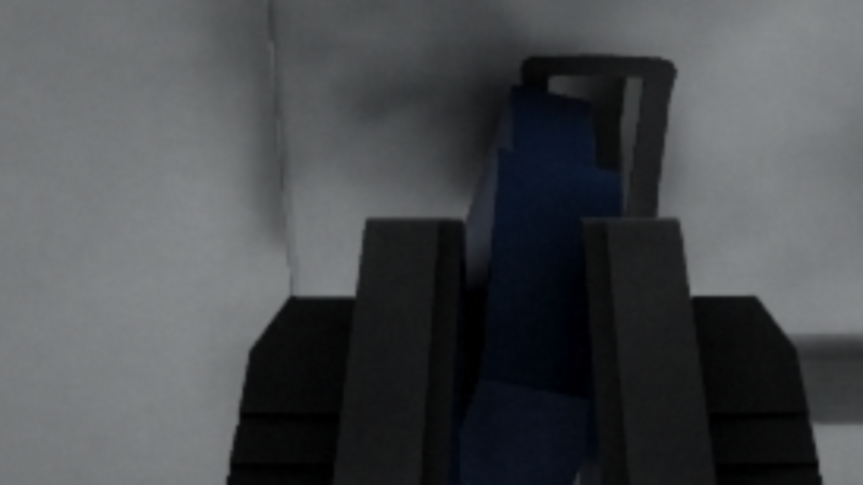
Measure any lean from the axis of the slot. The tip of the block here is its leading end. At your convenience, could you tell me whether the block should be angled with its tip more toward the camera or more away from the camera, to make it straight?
Toward
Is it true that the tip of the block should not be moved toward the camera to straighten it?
No
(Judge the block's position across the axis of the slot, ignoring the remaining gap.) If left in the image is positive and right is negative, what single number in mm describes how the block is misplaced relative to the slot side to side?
+5.6 mm
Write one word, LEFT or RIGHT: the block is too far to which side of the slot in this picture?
LEFT
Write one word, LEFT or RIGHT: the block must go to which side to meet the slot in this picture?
RIGHT
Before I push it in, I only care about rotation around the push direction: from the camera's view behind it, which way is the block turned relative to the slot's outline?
Clockwise
